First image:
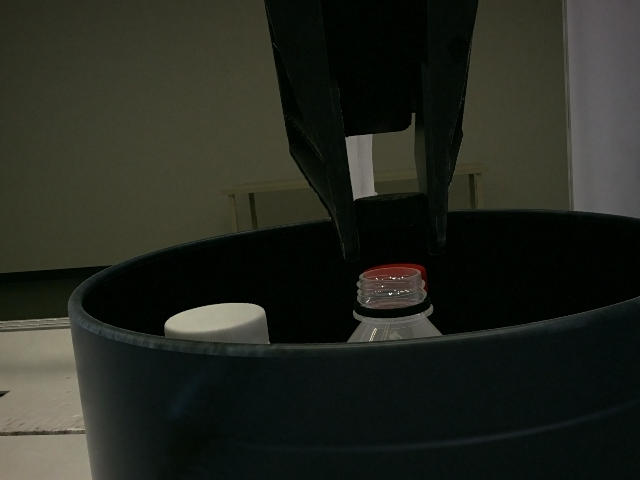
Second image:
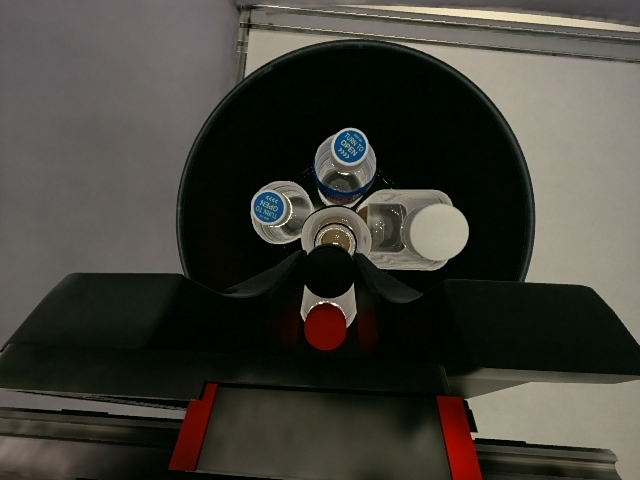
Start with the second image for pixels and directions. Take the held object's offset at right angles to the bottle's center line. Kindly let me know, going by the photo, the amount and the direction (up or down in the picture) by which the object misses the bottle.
Down, 12.1 mm

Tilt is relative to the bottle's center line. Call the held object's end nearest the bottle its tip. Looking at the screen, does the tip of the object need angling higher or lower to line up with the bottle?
Lower

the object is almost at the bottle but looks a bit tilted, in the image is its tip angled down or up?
its tip is angled up.

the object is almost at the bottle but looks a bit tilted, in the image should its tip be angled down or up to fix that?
its tip should be angled down.

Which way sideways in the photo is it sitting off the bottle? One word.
left

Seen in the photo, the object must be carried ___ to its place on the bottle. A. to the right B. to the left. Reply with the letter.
A
